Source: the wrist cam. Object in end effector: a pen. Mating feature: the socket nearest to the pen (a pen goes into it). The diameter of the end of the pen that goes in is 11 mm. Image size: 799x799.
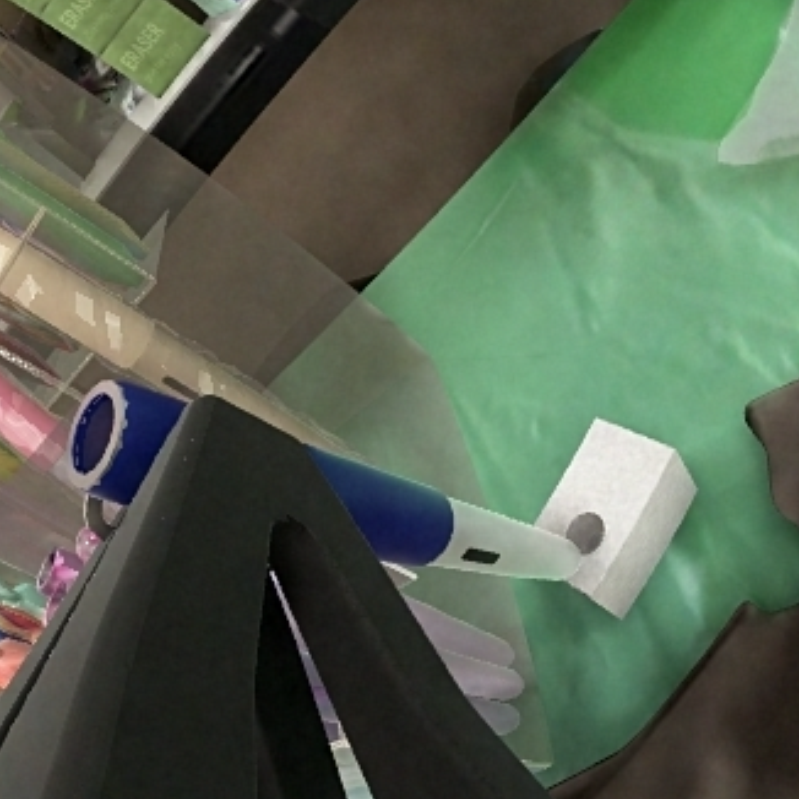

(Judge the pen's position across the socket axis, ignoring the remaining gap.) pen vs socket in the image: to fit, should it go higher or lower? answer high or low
high
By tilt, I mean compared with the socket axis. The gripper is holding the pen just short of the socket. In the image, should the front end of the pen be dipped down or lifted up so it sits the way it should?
down
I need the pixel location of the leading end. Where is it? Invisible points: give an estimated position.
(566, 560)
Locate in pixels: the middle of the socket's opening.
(584, 533)
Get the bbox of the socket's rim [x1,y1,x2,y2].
[565, 512, 604, 555]
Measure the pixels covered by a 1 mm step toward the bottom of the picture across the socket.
3.1
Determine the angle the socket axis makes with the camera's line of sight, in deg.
29.0 degrees
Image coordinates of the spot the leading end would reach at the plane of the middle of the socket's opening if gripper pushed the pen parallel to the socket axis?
(570, 563)
